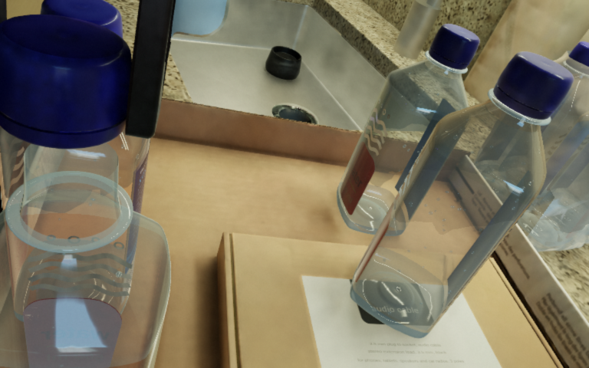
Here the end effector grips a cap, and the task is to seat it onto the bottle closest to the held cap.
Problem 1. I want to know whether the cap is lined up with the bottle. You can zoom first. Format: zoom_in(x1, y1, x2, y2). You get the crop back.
zoom_in(0, 0, 230, 230)
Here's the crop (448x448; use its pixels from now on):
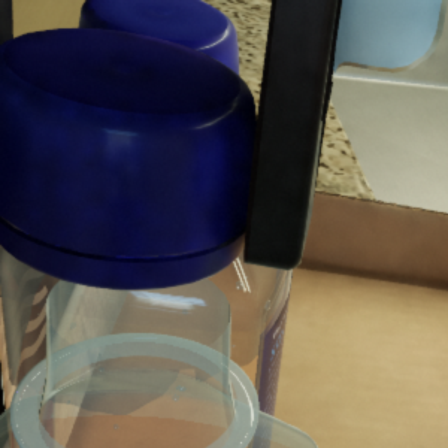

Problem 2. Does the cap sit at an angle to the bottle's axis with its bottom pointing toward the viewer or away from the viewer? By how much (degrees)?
Toward, 3.8°

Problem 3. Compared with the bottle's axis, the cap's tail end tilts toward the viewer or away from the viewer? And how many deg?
Away, 3.8°

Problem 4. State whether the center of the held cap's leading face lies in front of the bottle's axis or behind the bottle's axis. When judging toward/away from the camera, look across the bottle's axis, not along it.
Behind

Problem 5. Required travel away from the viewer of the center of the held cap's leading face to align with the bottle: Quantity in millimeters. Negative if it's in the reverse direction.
-4
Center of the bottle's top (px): (142, 306)
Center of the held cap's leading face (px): (124, 230)
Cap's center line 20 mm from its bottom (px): (127, 85)
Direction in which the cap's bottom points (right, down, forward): [-0.28, 0.80, 0.53]
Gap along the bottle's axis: 10 mm
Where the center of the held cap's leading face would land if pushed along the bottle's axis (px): (124, 289)
